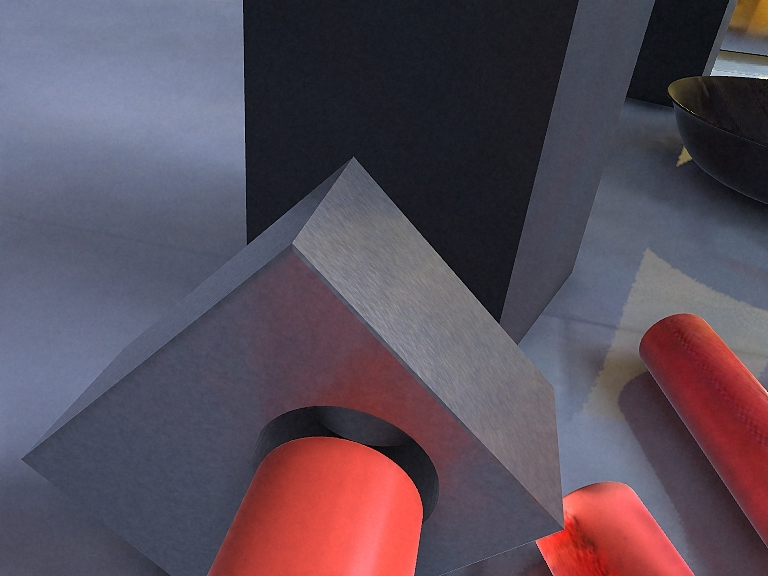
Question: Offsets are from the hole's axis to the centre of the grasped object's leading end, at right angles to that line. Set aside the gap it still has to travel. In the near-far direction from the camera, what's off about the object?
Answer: It's too far from the camera.

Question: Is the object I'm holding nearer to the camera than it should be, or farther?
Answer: It's farther than it should be.
